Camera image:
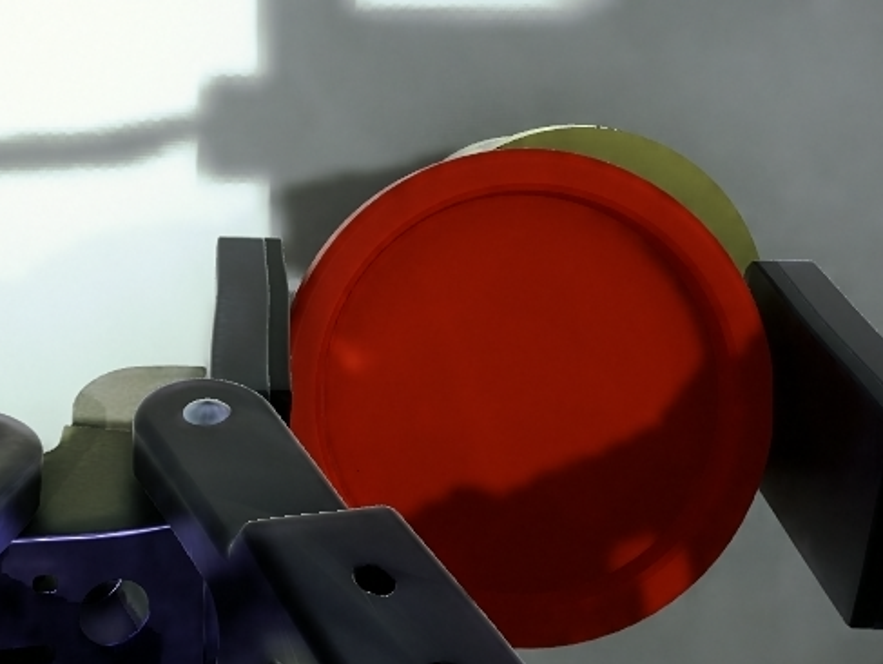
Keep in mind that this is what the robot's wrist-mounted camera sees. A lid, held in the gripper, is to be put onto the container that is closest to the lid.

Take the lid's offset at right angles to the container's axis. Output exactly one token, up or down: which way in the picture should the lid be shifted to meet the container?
up

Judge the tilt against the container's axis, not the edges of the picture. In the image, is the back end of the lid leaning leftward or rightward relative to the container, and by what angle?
Rightward, 2°

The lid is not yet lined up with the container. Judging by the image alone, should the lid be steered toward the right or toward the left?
Toward the right

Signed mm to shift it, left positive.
-12.1 mm

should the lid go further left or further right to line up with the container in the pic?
further right

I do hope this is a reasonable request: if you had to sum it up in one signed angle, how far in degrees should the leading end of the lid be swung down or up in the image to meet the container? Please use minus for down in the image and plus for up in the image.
+6°

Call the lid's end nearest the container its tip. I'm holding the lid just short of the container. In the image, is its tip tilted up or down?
Down
